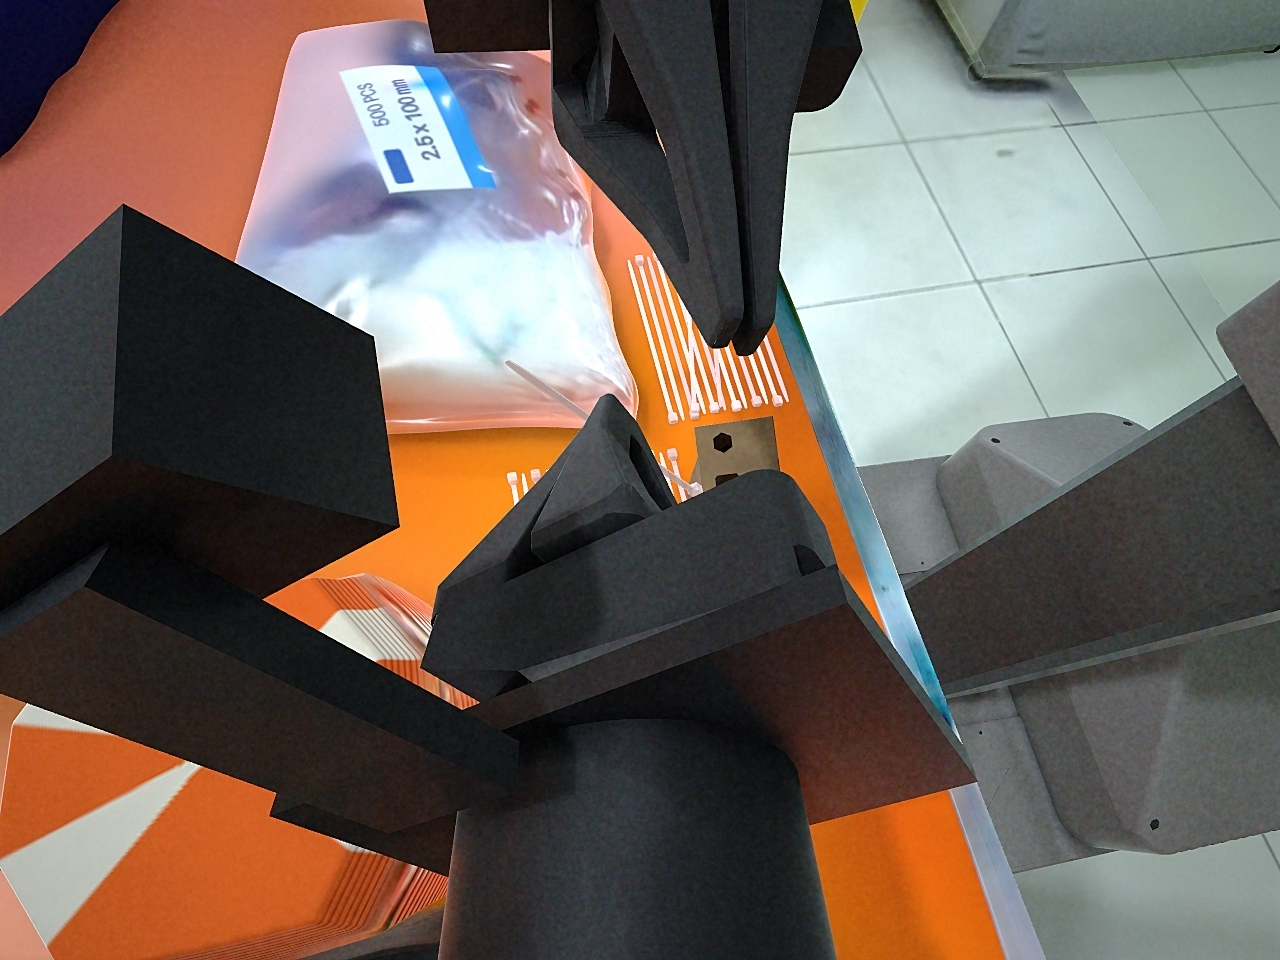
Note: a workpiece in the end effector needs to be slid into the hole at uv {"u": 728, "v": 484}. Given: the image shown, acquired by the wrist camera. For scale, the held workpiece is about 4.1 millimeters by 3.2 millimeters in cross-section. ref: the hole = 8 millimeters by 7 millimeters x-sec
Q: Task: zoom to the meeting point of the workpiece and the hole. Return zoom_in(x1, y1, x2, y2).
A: zoom_in(630, 430, 770, 570)
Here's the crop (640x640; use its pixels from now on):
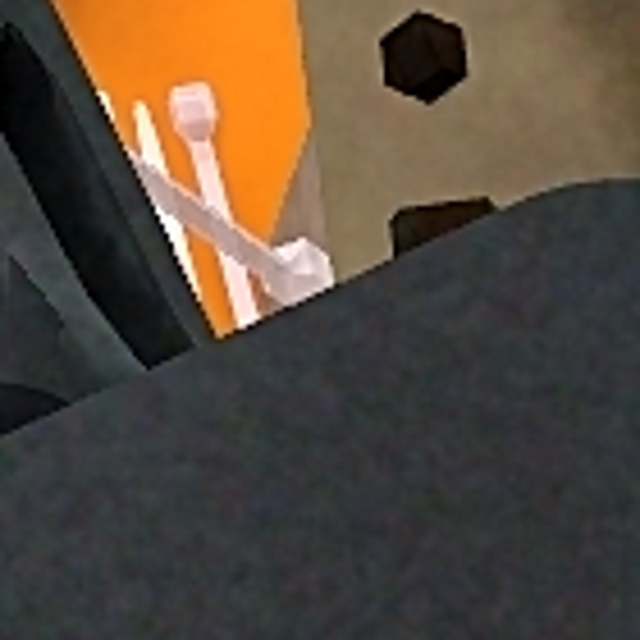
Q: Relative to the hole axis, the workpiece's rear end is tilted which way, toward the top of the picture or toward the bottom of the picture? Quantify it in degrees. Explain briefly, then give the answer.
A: Leading end at (309, 282)
20 mm back along its center line: (183, 194)
If it were straight, that would be at (279, 262)
The difference has a component of 71.9 px toward the top of the picture
At about 15.15 px/mm, that's 71.9 / 15.15 = 4.7 mm
Its rear end leans asin(4.7 / 20) = 14° that way, so its leading end points toward the bottom of the picture
Answer: Up, 14°
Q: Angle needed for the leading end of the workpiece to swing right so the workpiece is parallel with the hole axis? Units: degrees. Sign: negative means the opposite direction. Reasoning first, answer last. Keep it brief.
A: Leading end at (309, 282)
20 mm back along its center line: (183, 194)
If it were straight, that would be at (279, 262)
The difference has a component of 98.1 px left
At about 15.11 px/mm, that's 98.1 / 15.11 = 6.5 mm
Its rear end leans asin(6.5 / 20) = 19° that way, so its leading end points right
Answer: -19
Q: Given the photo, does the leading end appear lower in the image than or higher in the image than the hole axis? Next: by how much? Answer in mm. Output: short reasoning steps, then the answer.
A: Leading end at (309, 282), hole at (448, 250)
Gap along the axis ≈ 4.7 mm
Pushed straight in, it lands at (315, 286)
Its miss has a component of 34.1 px toward the bottom of the picture
Scale that way ≈ 13.73 px/mm
Offset = 34.1 / 13.73 = 2.5 mm
Answer: Lower, 2.5 mm
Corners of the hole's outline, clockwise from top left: (387, 209), (497, 195), (509, 291), (399, 305)
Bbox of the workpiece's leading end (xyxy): [279, 252, 339, 311]
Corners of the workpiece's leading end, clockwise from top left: (279, 272), (330, 252), (339, 292), (288, 311)
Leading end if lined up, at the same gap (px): (444, 245)
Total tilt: 24°
